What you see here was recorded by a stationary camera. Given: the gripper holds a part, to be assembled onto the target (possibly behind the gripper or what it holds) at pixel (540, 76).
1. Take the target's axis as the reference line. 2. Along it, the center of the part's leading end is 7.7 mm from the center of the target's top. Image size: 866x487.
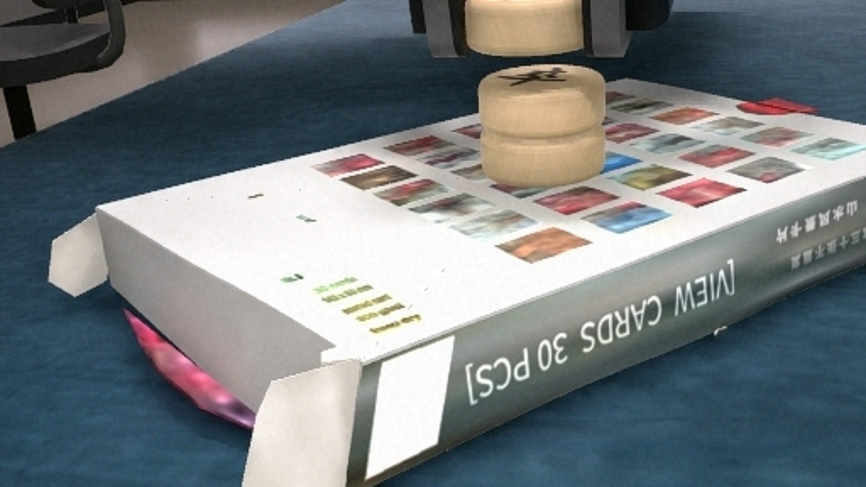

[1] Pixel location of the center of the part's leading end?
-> (532, 44)
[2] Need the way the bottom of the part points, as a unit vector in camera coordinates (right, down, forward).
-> [0.07, 0.92, 0.38]
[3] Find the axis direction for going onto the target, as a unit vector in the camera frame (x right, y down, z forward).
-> [0.07, 0.92, 0.38]
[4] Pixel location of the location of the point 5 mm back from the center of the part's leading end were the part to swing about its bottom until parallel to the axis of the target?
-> (531, 18)
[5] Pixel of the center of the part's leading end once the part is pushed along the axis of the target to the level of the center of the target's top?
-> (533, 83)
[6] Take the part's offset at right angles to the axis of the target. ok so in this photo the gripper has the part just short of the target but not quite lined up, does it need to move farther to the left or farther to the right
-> farther to the right
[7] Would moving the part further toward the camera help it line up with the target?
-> No
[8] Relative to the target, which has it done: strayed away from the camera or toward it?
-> toward
